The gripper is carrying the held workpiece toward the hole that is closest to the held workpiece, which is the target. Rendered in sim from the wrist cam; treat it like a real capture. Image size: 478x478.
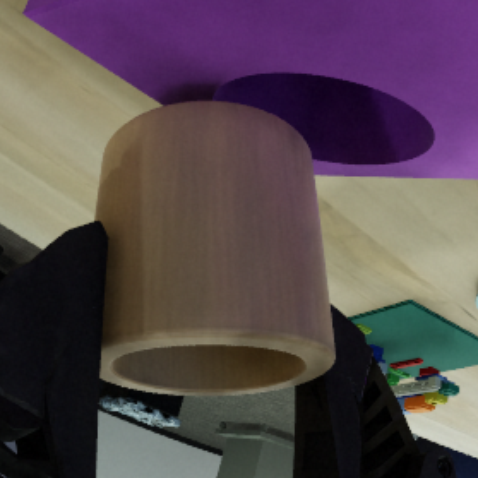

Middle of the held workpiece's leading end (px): (207,169)
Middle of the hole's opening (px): (322,126)
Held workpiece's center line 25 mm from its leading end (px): (207,249)
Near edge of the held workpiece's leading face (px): (203,98)
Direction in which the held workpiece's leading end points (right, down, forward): [-0.04, -0.80, 0.60]
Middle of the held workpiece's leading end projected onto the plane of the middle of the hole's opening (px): (220,117)

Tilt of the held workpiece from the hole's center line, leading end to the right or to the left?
Left

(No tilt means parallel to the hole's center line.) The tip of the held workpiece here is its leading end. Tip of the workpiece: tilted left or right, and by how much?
Left by 13°

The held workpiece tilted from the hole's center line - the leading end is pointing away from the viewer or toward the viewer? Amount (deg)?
20 degrees away

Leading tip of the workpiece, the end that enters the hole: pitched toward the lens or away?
Away

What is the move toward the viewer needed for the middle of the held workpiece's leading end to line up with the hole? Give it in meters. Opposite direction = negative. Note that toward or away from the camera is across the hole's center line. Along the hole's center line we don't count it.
0.011

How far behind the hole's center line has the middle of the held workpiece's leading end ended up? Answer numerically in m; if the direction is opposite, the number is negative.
0.011
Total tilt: 24 degrees
